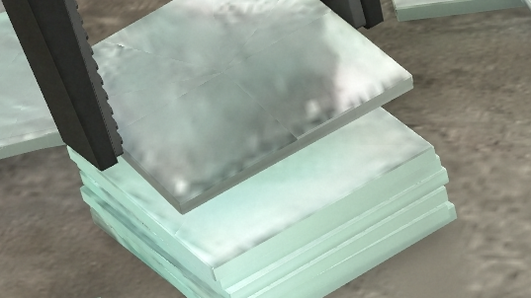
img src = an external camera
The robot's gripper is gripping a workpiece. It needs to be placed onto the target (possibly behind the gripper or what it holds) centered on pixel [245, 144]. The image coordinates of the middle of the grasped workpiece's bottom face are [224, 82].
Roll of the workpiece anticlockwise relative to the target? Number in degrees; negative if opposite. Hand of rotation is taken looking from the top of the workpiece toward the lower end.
-0.1
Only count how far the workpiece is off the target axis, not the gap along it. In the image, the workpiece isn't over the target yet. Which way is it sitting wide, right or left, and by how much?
Left, 0.7 mm
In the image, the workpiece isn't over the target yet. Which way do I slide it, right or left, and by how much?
Right, 0.7 mm
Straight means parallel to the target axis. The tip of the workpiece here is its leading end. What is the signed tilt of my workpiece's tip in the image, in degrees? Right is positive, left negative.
-2.5°
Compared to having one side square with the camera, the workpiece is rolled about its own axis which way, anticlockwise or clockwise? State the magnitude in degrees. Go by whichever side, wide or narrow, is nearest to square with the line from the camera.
anticlockwise, 23.6 deg
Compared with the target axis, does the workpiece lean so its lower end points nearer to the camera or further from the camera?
further
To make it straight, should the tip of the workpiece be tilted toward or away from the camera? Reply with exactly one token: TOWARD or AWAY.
TOWARD
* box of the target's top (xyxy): [65, 31, 434, 270]
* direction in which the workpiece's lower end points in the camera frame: [0.17, 0.75, 0.64]
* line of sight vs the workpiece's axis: 53.1 deg
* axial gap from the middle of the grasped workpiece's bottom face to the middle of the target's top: 18.5 mm
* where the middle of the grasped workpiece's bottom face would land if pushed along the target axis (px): [242, 145]
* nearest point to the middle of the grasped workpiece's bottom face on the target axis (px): [227, 81]
